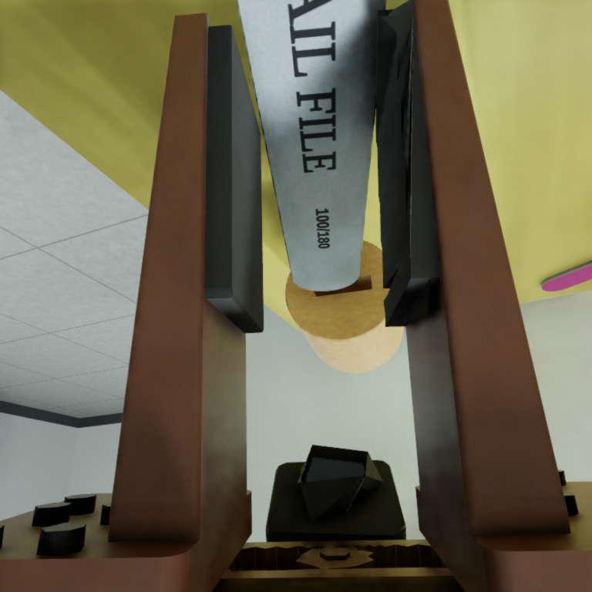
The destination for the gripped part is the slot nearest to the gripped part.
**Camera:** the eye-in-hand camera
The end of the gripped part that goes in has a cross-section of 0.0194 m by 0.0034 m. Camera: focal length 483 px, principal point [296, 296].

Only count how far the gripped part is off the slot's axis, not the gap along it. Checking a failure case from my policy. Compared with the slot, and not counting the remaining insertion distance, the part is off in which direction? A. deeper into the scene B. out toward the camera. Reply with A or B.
B
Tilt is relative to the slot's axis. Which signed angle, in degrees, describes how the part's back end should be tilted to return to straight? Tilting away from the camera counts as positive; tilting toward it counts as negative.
+4°
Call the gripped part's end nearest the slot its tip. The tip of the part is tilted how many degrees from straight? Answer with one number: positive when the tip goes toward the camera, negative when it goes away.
-4°
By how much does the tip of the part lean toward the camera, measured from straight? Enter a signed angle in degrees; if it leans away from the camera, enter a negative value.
-4°
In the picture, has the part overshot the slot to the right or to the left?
It has overshot to the left.
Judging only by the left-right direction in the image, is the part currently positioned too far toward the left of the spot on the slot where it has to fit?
Yes
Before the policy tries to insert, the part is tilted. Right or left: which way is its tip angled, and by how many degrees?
Left, 8 degrees
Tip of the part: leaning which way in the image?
Left
